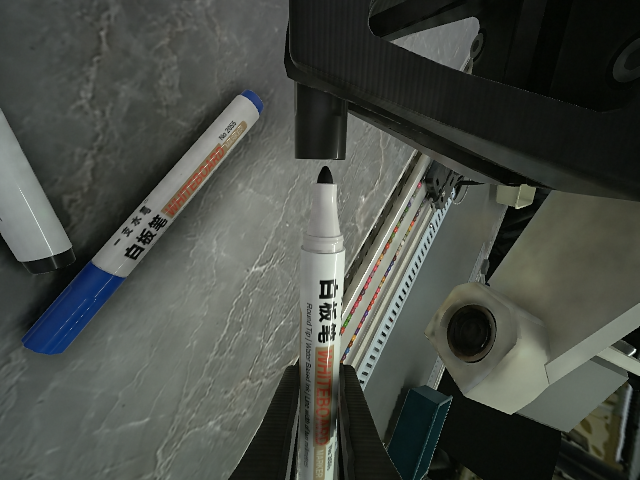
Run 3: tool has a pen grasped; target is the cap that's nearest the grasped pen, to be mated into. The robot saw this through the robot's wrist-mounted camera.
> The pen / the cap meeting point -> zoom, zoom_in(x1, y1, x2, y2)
zoom_in(270, 140, 380, 250)
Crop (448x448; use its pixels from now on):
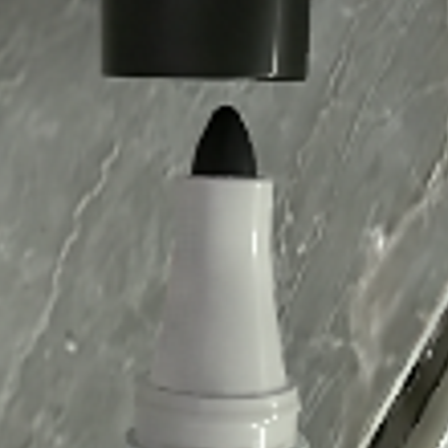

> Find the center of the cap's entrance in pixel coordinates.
(203, 79)

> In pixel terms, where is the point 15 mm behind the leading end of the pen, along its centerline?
(219, 320)

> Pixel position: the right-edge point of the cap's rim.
(294, 81)

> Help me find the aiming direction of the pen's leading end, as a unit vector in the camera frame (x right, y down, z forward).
[0.03, -0.97, -0.25]

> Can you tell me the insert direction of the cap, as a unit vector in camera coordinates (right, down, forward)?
[0.02, -0.95, -0.32]

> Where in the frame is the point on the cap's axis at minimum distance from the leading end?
(203, 104)

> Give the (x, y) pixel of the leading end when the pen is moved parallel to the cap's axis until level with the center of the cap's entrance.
(227, 79)

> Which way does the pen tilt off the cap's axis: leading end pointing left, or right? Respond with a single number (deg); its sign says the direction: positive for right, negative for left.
0

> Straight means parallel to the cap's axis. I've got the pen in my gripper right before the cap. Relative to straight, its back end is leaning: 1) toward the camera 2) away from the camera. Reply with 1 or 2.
1

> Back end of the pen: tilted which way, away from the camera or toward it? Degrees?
Toward the camera, 4°
